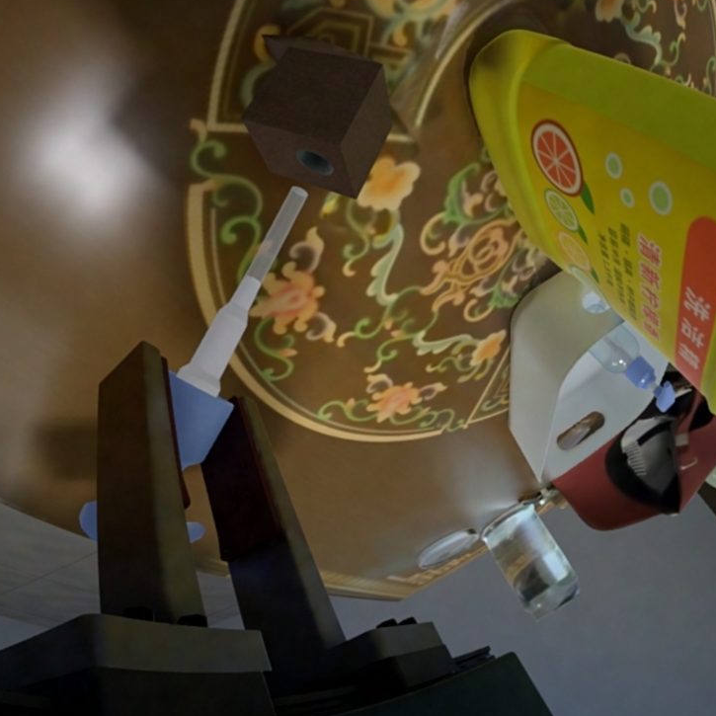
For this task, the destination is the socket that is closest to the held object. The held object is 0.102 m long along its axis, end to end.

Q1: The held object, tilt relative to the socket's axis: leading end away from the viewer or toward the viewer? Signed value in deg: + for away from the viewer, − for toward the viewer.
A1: 2
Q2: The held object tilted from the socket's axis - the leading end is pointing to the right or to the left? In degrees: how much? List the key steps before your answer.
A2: Leading end at [299, 191]
50 mm back along its center line: [210, 360]
If it were straight, that would be at [205, 358]
The difference has a component of 4.6 px to the right
At about 4.1 px/mm, that's 4.6 / 4.1 = 1.1 mm
Its rear end leans asin(1.1 / 50) = 1° that way, so its leading end points to the left
Final answer: 1 degree left
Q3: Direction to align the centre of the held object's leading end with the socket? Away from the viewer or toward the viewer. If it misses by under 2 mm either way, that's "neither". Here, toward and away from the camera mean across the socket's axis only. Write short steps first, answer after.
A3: Leading end at [299, 191], socket at [314, 162]
Gap along the axis ≈ 14.1 mm
Pushed straight in, it lands at [322, 150]
Its miss has a component of 14.2 px toward the viewer
Scale that way ≈ 1.54 px/mm
Offset = 14.2 / 1.54 = 9.2 mm
Final answer: Away
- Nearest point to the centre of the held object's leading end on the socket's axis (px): [292, 201]
